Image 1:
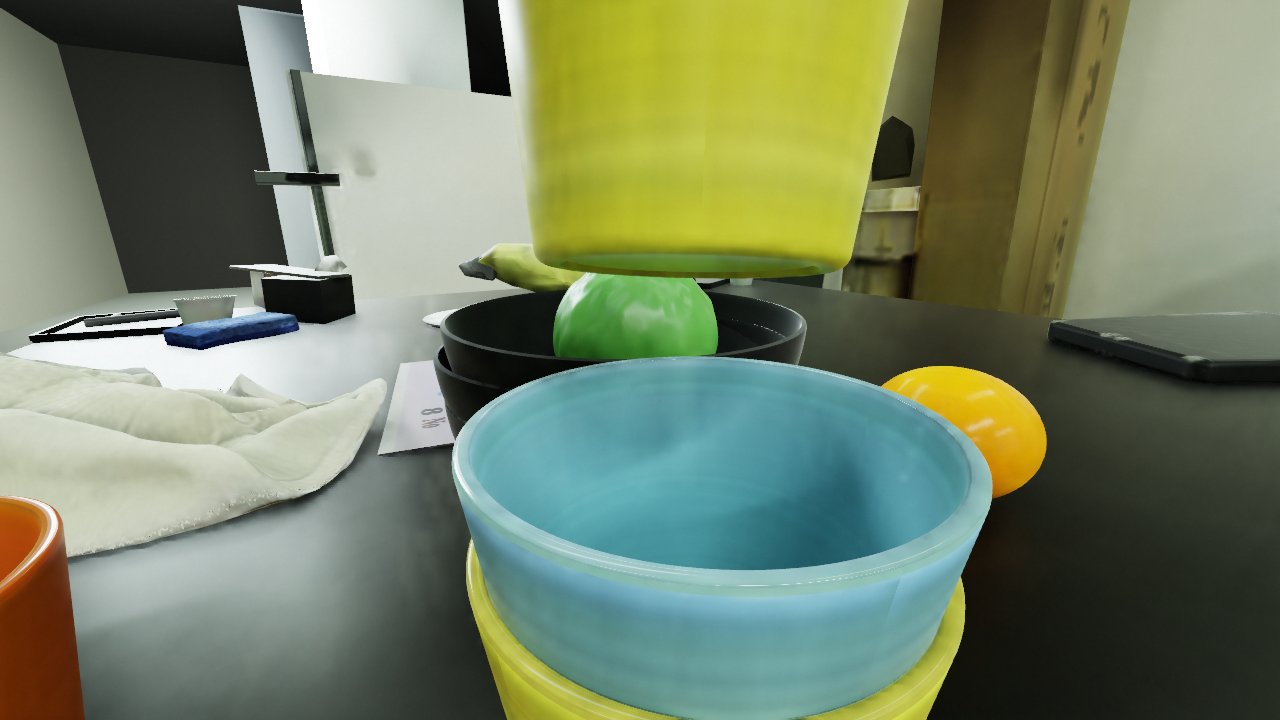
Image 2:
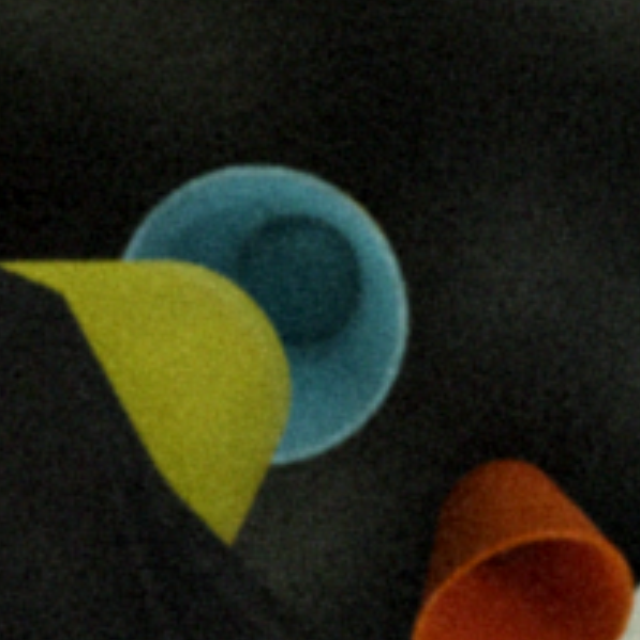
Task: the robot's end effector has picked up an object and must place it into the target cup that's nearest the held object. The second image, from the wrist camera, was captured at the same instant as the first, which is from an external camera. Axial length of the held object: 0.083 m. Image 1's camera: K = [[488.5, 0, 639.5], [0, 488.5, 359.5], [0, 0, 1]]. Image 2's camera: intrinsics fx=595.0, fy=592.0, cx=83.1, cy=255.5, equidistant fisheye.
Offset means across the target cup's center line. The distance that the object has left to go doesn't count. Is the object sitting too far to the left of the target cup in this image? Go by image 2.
Yes

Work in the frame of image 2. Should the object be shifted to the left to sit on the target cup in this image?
No

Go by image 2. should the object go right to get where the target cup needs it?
yes

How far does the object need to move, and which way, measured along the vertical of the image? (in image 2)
10 mm toward the top

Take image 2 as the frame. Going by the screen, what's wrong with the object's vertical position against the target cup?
It's low

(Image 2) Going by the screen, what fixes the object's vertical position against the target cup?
Bring it higher

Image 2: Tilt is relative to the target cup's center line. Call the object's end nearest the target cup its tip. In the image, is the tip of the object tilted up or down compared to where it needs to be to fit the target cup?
up

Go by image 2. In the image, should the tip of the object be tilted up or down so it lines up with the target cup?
down

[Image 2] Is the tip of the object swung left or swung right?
It's swung right.

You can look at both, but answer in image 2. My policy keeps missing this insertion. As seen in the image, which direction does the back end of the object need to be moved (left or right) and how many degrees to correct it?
Right, 9 degrees

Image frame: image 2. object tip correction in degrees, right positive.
-9
